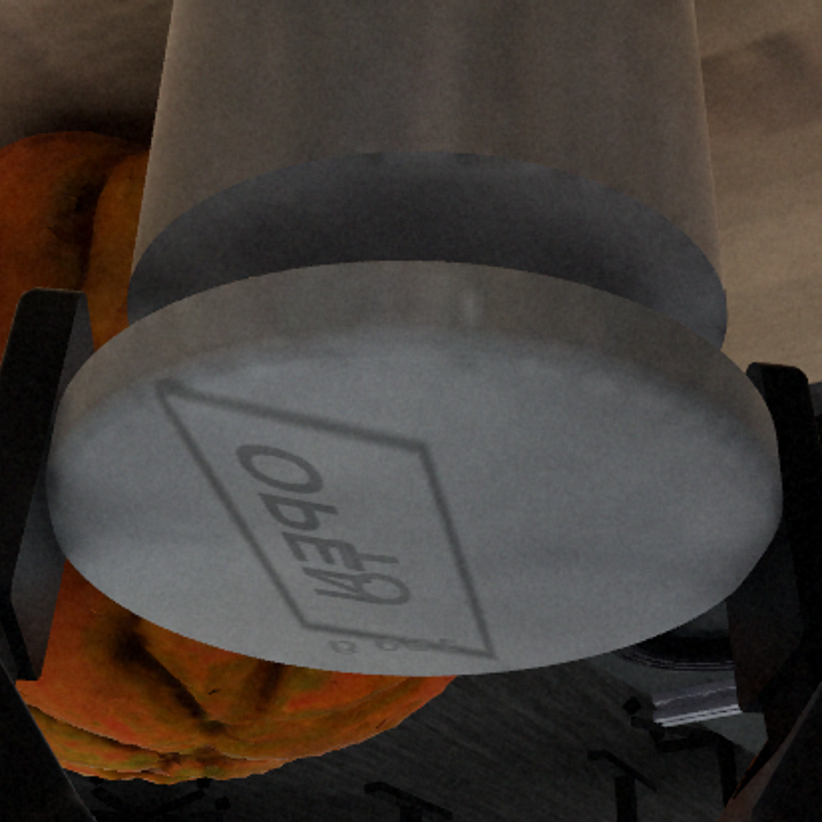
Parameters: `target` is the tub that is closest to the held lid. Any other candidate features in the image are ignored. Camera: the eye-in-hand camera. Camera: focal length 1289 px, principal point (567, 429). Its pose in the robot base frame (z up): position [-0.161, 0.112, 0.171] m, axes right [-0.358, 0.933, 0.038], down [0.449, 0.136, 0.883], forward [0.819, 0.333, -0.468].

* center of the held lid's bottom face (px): (425, 480)
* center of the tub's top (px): (434, 343)
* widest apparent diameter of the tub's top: 598 px
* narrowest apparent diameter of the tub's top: 317 px
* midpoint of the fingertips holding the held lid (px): (429, 312)
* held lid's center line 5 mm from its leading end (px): (424, 519)
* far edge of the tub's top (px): (431, 473)
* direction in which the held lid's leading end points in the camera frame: [-0.04, -0.85, 0.52]
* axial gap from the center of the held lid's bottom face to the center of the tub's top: 22 mm
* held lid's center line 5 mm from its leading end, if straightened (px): (425, 520)
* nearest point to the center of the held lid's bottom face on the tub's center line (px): (432, 500)
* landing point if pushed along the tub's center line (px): (428, 319)
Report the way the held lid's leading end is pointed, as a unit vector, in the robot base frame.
[0.06, 0.02, -1.00]
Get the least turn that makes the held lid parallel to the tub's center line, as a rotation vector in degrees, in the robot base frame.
[-1, 4, 0]
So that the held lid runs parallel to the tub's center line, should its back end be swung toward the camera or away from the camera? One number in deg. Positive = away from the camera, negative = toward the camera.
4
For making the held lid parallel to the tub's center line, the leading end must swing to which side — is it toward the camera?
yes
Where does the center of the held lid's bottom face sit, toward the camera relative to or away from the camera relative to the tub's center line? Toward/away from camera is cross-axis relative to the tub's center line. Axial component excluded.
toward
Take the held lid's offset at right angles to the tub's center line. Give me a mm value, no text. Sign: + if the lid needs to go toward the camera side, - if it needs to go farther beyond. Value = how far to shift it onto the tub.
-5
